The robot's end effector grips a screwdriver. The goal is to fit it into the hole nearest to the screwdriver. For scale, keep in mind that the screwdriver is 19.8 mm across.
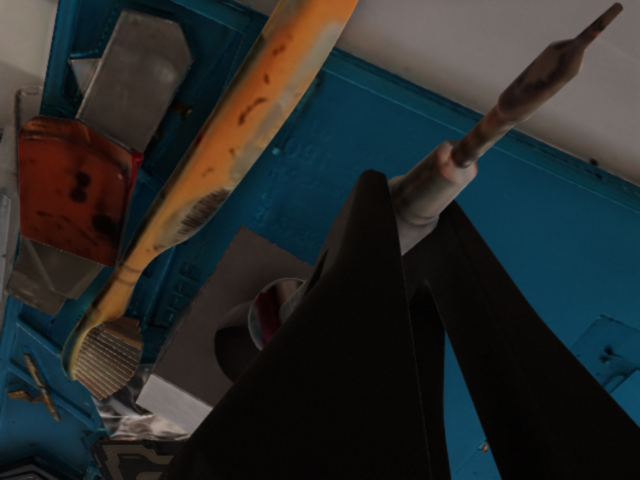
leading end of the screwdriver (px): (286, 323)
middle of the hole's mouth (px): (260, 345)
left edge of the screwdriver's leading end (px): (246, 320)
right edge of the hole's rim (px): (305, 347)
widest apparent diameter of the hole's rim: 93 px
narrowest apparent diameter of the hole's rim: 89 px
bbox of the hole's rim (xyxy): [214, 300, 304, 391]
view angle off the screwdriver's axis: 20°
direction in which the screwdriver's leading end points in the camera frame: [-0.29, 0.34, 0.89]
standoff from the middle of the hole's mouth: 5.0 mm
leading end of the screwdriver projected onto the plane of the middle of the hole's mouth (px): (281, 327)
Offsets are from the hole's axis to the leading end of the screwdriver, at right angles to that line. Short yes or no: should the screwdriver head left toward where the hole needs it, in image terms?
Yes
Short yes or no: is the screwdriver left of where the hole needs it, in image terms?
No
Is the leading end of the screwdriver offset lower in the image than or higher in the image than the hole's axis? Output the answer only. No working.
higher
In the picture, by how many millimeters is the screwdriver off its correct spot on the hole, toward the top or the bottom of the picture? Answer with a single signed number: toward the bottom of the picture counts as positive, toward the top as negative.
-4.7 mm
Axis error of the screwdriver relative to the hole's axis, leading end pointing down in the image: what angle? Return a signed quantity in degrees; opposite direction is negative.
1
